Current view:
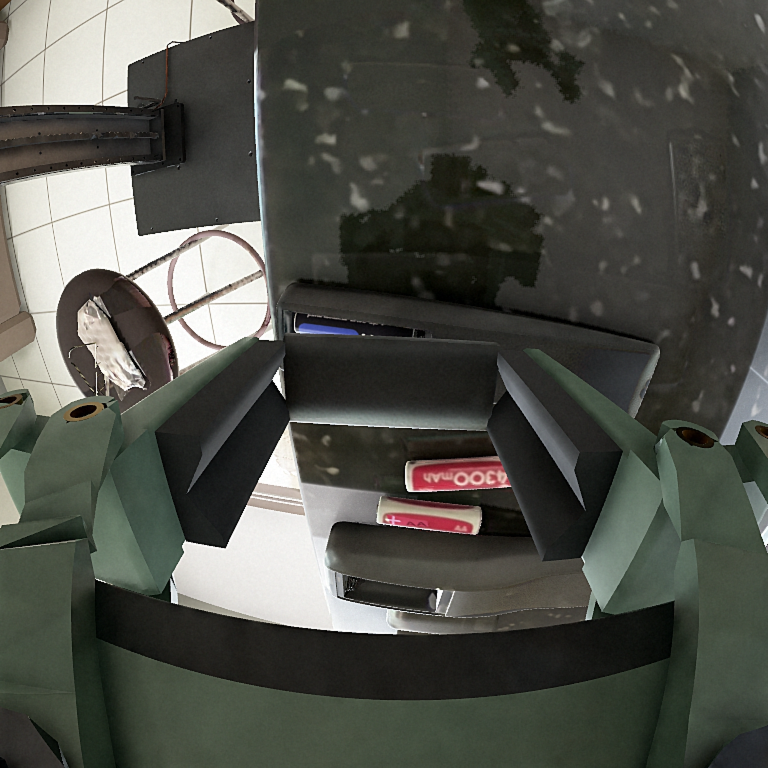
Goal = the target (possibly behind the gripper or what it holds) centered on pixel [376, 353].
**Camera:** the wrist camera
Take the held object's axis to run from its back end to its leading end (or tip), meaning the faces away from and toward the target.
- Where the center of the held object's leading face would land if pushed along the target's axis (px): (405, 330)
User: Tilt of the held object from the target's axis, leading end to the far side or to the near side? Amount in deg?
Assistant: Far side, 10°
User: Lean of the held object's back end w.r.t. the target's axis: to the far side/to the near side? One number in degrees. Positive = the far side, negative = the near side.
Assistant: -10
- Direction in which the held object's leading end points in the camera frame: [0.03, -0.37, 0.93]
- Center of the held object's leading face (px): (390, 382)
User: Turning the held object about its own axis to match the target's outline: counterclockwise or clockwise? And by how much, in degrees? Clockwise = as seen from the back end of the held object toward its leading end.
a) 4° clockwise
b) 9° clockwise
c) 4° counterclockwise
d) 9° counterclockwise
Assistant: a
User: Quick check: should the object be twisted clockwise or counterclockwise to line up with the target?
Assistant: clockwise
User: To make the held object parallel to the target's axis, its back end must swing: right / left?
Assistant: Left
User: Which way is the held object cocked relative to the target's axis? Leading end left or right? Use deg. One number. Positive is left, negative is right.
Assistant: 4
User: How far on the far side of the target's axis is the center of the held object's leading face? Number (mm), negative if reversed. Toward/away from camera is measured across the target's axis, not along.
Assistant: -11.7
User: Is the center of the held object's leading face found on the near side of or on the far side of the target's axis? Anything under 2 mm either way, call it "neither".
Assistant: Near side
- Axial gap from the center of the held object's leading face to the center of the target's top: 36.3 mm
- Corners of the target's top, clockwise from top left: (275, 301), (492, 332), (475, 404), (277, 372)
